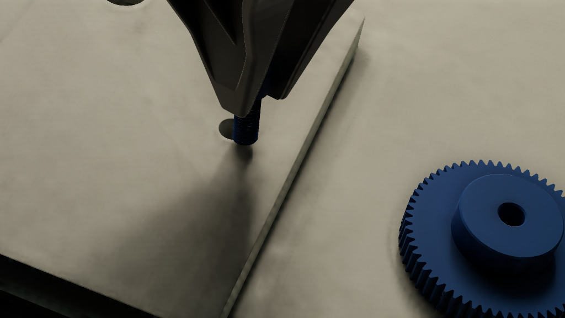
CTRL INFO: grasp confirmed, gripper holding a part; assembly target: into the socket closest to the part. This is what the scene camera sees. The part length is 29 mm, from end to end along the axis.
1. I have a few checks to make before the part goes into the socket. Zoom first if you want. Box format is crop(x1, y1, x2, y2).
crop(190, 80, 290, 180)
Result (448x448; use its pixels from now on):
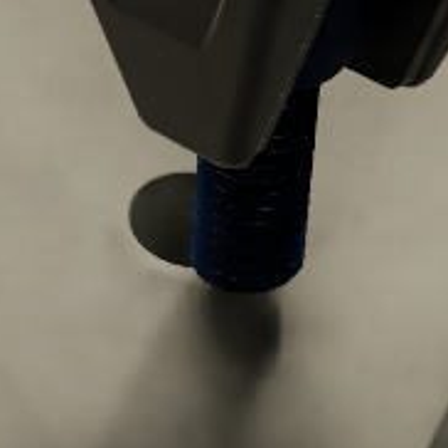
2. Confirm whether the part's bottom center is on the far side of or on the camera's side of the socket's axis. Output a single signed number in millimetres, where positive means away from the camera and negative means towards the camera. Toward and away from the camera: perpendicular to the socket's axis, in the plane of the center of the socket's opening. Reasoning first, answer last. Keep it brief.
Bottom at [246, 258], socket at [191, 219]
Gap along the axis ≈ 3.2 mm
Pushed straight in, it lands at [241, 287]
Its miss has a component of 58.8 px towards the camera
Scale that way ≈ 10.41 px/mm
Offset = 58.8 / 10.41 = 5.6 mm
So: -5.6
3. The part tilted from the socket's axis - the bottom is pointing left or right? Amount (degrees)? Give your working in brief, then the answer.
Bottom at [246, 258]
10 mm back along its center line: [255, 151]
If it were straight, that would be at [264, 162]
The difference has a component of 9.9 px left
At about 14.4 px/mm, that's 9.9 / 14.4 = 0.7 mm
Its tail end leans asin(0.7 / 10) = 4° that way, so its bottom points right
So: 4° right
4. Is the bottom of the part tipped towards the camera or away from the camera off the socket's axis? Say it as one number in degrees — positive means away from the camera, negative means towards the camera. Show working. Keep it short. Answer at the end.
If it were straight, the part would be seen about 42° from end-on
It's seen about 48° from end-on
Its tail end leans 48 - 42 = 6° away from the camera, so its bottom points towards the camera
So: -6
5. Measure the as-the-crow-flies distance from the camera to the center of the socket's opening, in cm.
36.9 cm
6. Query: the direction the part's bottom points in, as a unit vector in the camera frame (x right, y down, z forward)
[-0.08, 0.73, 0.68]
